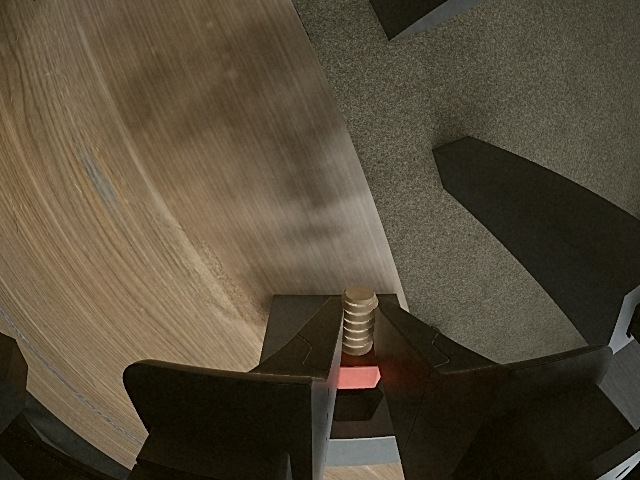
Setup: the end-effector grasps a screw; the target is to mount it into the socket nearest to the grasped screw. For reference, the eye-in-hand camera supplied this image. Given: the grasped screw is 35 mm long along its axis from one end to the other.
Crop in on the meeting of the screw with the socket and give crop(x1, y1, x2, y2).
crop(270, 230, 520, 480)
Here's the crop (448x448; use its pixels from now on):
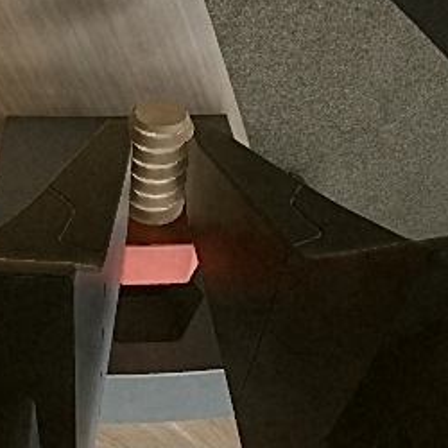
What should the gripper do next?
Swing the screw's rear end 6 degrees toward the camera, pivoting on its leading end. Shift the screw 2.2 mm away from the camera. Then push it straight in.
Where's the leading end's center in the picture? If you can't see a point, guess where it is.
(149, 244)
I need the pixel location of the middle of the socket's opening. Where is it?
(145, 297)
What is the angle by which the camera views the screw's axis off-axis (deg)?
44 degrees
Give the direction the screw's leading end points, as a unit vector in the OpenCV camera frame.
[-0.01, 0.93, 0.37]
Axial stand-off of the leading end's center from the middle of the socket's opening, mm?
25.6 mm
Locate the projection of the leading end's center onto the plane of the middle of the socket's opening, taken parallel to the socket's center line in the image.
(142, 304)
